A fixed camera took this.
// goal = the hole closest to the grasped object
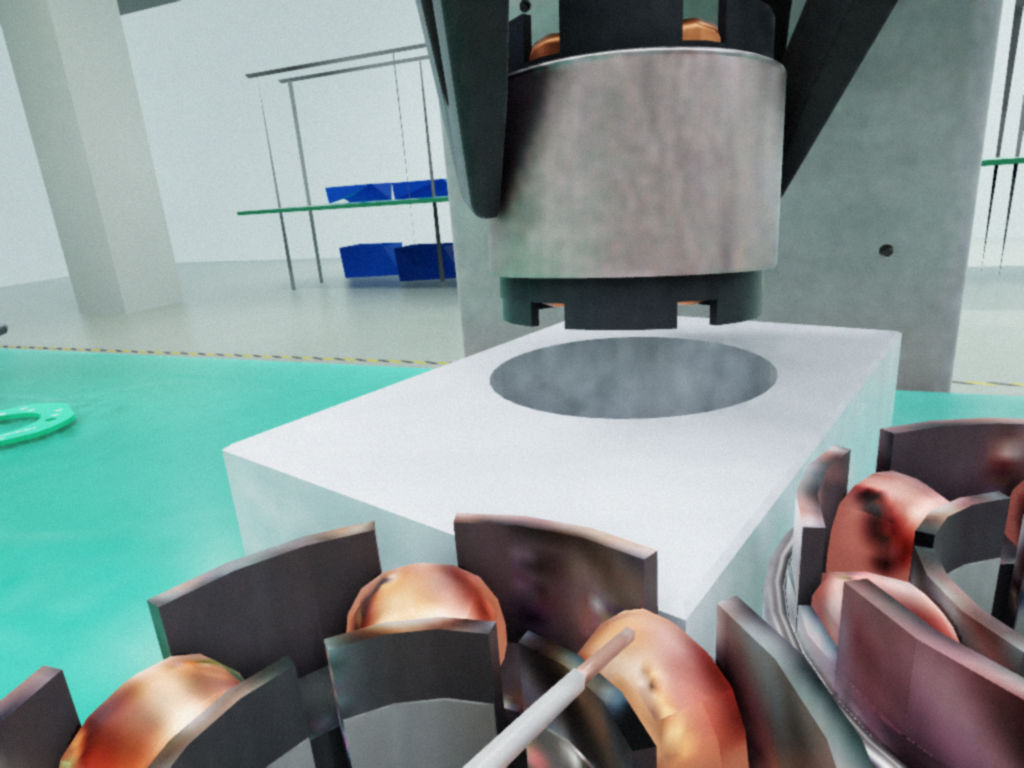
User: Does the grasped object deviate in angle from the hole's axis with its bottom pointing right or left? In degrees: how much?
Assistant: left, 1°
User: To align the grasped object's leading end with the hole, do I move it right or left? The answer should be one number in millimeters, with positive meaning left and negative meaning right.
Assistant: 0.1
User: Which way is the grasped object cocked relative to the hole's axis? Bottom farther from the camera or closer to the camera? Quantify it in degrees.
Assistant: closer, 5°
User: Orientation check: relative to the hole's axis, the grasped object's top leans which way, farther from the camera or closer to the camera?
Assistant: farther
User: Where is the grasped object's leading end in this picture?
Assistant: [627, 313]
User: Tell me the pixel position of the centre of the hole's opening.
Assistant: [627, 369]
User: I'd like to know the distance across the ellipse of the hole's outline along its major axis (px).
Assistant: 288 px
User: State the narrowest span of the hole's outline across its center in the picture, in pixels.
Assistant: 82 px
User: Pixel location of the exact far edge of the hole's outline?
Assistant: [627, 337]
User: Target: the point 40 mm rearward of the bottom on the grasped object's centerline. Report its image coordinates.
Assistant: [628, 46]
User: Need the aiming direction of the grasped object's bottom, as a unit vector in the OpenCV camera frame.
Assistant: [0.03, 0.98, 0.21]
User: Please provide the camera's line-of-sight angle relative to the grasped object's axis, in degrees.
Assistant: 84°
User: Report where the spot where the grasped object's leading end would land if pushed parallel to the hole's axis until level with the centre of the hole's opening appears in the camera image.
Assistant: [628, 370]
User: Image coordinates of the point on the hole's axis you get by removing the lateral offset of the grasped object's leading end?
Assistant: [626, 313]
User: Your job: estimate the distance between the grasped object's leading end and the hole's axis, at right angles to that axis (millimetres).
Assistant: 0.2 mm
